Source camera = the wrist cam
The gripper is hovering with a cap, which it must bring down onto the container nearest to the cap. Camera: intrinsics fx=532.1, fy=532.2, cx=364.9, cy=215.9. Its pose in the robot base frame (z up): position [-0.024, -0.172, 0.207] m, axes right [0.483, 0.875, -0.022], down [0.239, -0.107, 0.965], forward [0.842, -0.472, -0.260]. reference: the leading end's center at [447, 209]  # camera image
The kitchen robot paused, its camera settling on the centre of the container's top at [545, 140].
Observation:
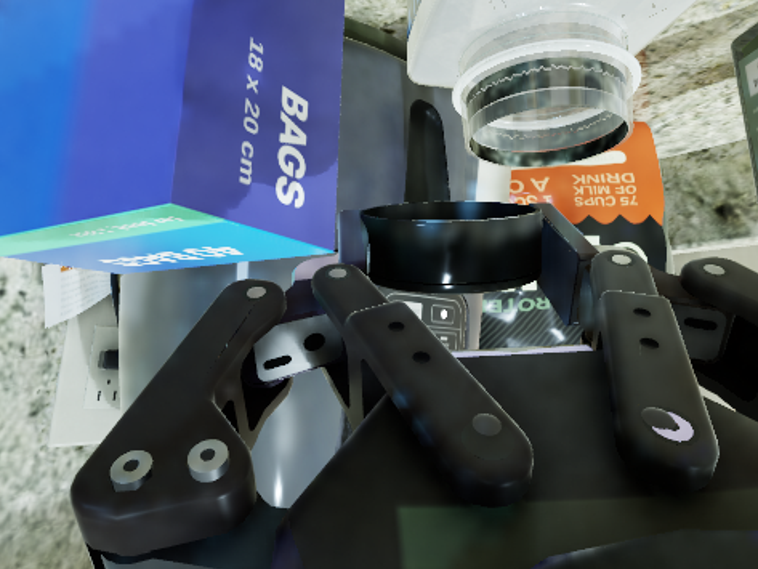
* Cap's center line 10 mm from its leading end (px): [448, 242]
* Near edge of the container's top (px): [552, 104]
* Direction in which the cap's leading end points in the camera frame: [-0.03, -0.99, -0.12]
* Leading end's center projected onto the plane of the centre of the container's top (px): [446, 143]

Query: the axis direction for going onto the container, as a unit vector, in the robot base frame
[0.00, 0.00, -1.00]

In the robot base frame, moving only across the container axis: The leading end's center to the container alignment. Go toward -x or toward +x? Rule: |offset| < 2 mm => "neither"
+x

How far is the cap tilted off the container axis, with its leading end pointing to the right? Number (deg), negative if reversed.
+2

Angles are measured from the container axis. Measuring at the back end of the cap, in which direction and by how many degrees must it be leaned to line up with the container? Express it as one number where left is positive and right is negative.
-2°

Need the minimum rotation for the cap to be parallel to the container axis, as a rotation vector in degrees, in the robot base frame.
[-8, -21, 0]

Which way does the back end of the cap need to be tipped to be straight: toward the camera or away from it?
The back end needs to be tipped toward the camera.

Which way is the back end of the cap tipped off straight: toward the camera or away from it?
The back end is tipped away from the camera.
